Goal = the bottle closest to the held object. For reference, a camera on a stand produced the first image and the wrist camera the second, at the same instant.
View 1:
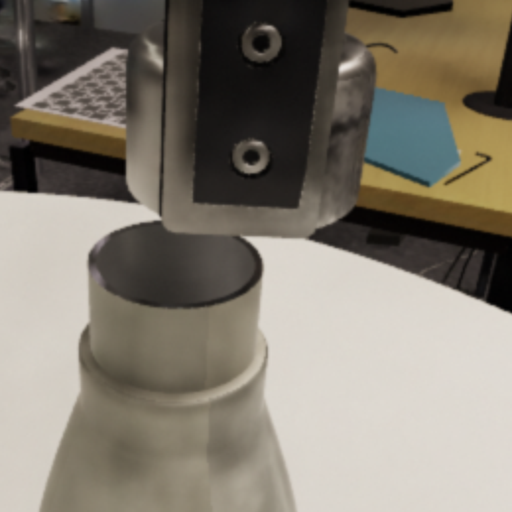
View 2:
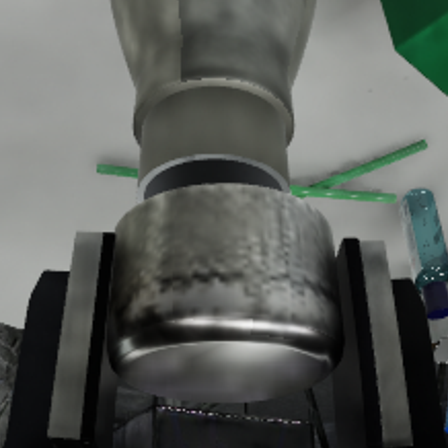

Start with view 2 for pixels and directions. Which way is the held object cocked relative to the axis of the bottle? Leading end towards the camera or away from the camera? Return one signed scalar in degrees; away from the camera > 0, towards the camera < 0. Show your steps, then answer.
Leading end at (222, 239)
20 mm back along its center line: (223, 341)
If it were straight, that would be at (224, 341)
The difference has a component of 0.3 px towards the camera
At about 2.14 px/mm, that's 0.3 / 2.14 = 0.1 mm
Its tail end leans asin(0.1 / 20) = 0° that way
Answer: 0

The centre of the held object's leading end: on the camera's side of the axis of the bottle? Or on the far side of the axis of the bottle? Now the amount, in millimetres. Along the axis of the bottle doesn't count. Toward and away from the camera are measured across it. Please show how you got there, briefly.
View 2: leading end at (222, 239), bottle at (213, 200)
View 1: leading end at (240, 188), bottle at (175, 259)
Let g be the gap along the axis, d the offset away from view 2's camera, and s the offset to the right in view 2
s ≈ 1.7 mm
In view 2 it looks 7.0 mm out along the axis: 0.83 g + 0.55 d = 7.0
In view 1 it looks 10.8 mm across the axis (right is positive): -1.0 d = 10.8
Solving: g = 15.6 mm, d = -10.8 mm
Answer: camera's side, 10.8 mm

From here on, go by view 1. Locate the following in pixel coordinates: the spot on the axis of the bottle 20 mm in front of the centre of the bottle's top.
(178, 158)

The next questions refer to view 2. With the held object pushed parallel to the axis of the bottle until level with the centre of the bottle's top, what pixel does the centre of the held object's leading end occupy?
(221, 170)

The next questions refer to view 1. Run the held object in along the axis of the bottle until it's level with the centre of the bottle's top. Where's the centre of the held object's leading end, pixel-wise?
(235, 266)

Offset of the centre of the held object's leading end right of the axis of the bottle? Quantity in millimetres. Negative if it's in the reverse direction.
10.9
